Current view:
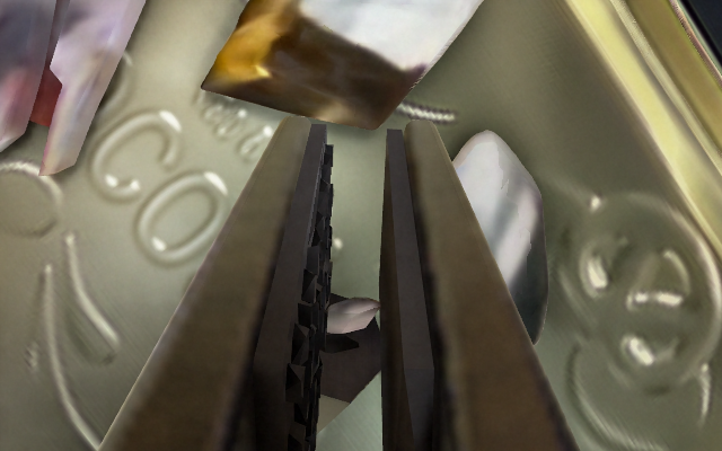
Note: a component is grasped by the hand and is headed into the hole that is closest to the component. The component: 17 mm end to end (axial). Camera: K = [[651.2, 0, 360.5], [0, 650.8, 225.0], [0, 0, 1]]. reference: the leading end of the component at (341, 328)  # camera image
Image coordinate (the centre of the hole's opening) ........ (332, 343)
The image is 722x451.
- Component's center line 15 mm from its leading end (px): (355, 306)
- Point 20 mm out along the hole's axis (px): (368, 294)
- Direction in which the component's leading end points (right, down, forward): [-0.16, 0.34, 0.93]
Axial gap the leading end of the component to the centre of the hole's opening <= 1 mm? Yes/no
Yes
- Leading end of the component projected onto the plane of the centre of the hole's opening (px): (340, 329)
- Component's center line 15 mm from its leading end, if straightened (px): (367, 291)
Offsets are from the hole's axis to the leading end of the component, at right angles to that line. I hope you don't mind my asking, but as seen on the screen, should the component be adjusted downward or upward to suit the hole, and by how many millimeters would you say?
Downward, 2 mm
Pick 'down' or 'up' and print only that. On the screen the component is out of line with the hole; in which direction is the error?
up
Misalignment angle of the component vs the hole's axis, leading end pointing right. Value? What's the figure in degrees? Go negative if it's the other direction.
+6
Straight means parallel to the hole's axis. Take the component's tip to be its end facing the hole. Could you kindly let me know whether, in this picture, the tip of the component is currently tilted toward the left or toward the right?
The tip is tilted toward the right.
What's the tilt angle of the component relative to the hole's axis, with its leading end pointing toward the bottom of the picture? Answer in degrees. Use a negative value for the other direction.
-8
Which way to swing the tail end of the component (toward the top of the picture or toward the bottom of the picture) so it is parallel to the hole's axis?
Up
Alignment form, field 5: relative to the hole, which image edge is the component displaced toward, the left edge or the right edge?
Right edge
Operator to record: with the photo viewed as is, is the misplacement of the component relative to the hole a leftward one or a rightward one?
Rightward
